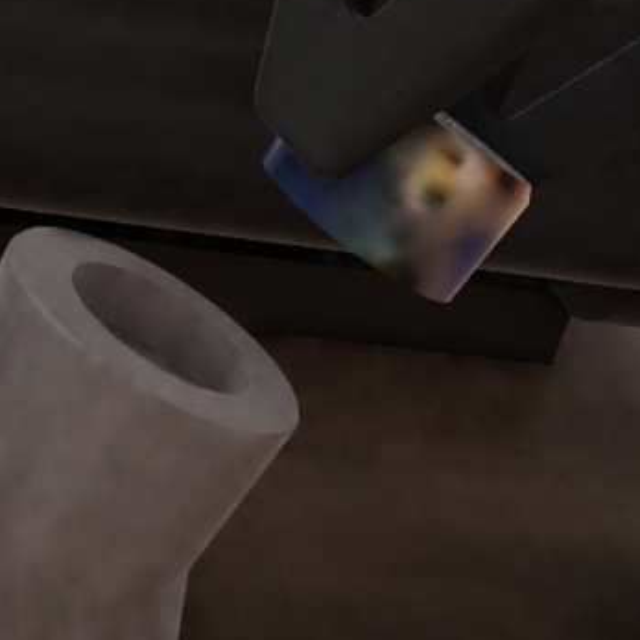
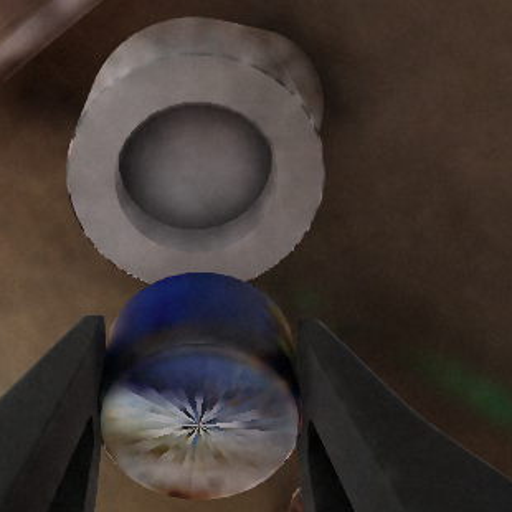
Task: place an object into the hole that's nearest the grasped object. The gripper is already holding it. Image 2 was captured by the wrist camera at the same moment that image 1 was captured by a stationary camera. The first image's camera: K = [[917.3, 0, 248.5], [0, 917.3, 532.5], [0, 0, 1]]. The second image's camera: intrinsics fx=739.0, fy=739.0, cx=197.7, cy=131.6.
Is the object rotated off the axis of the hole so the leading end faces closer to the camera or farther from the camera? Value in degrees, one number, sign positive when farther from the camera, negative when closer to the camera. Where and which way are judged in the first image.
+2
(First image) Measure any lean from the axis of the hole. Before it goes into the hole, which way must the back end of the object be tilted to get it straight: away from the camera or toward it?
The back end must be tilted 2° away from the camera.
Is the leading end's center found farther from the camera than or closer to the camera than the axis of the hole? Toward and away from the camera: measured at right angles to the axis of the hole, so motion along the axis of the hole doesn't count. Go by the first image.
Closer
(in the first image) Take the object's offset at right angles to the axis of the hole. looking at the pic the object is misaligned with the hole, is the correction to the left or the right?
to the left
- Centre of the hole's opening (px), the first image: [165, 326]
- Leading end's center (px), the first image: [358, 227]
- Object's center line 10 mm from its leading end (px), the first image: [408, 158]
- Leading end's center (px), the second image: [200, 352]
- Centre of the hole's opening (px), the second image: [196, 179]
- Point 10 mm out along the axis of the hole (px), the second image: [197, 202]
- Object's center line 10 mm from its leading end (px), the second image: [199, 395]
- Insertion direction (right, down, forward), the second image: [-0.02, -0.34, 0.94]
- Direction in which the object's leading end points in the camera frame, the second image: [0.00, -0.36, 0.93]
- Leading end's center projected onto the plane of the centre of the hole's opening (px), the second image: [196, 261]
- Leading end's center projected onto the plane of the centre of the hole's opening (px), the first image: [235, 403]
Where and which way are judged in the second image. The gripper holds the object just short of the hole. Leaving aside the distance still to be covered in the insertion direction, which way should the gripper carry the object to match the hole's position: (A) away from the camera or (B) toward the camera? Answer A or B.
B
